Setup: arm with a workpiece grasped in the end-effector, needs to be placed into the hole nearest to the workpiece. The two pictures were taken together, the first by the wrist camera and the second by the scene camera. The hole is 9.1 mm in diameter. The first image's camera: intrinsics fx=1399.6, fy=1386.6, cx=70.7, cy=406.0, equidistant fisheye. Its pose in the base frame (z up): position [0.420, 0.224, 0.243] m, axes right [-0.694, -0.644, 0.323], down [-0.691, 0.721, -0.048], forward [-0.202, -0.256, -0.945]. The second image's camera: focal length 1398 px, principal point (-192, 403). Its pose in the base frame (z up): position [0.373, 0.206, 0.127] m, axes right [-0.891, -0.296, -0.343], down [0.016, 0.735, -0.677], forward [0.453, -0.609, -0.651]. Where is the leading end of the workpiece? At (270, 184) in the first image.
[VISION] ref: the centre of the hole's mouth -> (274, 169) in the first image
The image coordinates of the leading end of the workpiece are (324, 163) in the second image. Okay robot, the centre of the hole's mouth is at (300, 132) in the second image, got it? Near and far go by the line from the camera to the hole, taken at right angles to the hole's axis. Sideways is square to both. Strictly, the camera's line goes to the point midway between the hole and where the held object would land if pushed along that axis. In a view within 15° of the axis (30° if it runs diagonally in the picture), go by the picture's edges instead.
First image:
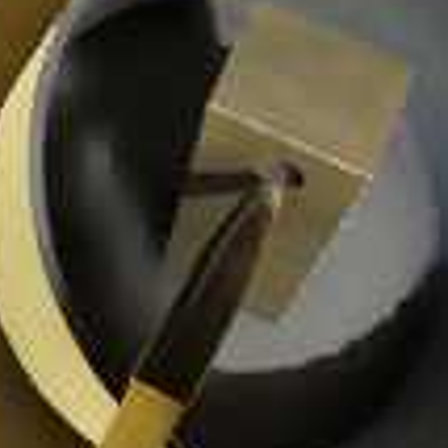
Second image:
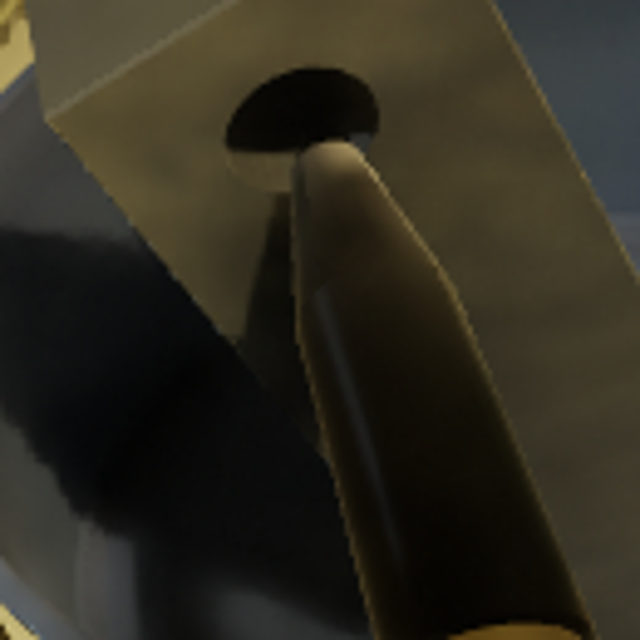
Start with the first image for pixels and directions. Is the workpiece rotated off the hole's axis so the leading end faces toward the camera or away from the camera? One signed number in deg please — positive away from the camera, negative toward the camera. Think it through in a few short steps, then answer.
If it were straight, the workpiece would be seen about 67° from end-on
It's seen about 74° from end-on
Its back end leans 74 - 67 = 7° away from the camera, so its leading end points toward the camera
Final answer: -7
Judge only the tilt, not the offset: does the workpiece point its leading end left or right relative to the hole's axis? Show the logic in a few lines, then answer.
Leading end at (270, 184)
30 mm back along its center line: (171, 369)
If it were straight, that would be at (185, 370)
The difference has a component of 13.6 px left
At about 7.35 px/mm, that's 13.6 / 7.35 = 1.9 mm
Its back end leans asin(1.9 / 30) = 4° that way, so its leading end points right
Final answer: Right
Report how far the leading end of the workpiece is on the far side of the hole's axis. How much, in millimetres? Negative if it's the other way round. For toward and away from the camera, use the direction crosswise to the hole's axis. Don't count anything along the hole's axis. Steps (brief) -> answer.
The first image: leading end at (270, 184), hole at (274, 169)
The second image: leading end at (324, 163), hole at (300, 132)
Let g be the gap along the axis, d the offset away from the first image's camera, and s the offset to the right in the first image
s ≈ 0.3 mm
In the first image it looks 2.1 mm out along the axis: 0.92 g + 0.39 d = 2.1
In the second image it looks 2.3 mm out along the axis: 0.6 g + 0.79 d - 0.13 s = 2.3
Solving: g = 1.5 mm, d = 1.8 mm
Final answer: 1.8
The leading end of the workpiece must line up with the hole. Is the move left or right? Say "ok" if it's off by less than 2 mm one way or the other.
ok
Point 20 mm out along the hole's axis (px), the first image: (219, 292)
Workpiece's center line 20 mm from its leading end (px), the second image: (411, 424)
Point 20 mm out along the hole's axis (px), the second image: (388, 353)
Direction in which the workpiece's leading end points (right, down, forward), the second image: [0.00, -0.79, 0.62]
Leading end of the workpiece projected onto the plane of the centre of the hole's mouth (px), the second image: (318, 149)
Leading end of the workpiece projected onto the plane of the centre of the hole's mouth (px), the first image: (274, 175)
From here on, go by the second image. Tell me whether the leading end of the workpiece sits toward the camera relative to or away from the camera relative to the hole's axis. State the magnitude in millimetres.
1.7 mm away
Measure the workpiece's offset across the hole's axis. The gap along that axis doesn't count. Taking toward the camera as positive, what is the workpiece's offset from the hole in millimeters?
-1.7 mm
